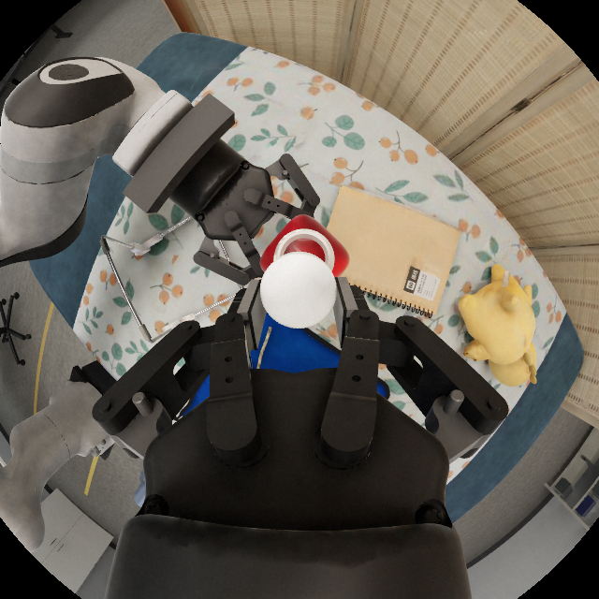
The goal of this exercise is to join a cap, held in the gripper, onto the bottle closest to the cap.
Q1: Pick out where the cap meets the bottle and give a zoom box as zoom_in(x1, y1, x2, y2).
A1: zoom_in(210, 220, 380, 390)
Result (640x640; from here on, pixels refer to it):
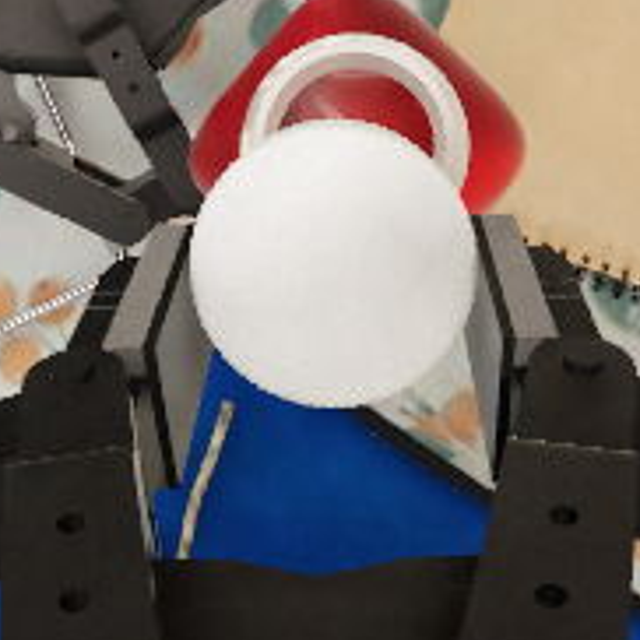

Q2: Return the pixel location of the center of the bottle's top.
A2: (354, 142)

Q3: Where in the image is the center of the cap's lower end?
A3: (335, 251)

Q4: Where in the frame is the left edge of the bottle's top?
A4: (250, 142)

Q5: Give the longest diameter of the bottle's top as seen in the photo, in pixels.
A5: 208 px

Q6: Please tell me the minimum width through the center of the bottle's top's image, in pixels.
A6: 203 px

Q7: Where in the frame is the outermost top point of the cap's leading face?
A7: (335, 118)

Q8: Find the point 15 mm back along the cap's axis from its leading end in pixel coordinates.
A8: (333, 269)

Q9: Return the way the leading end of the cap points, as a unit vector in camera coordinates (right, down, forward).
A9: [0.02, -0.22, 0.98]

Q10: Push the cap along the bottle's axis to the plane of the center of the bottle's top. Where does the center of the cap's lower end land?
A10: (337, 248)

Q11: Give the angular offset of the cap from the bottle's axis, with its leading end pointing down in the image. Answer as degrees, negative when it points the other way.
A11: -6

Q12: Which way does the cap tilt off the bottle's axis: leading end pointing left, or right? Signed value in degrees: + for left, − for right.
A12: 1

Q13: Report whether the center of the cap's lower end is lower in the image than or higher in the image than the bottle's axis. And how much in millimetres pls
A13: lower, 17.1 mm

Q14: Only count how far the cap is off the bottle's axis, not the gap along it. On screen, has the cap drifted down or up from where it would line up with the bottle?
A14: Down
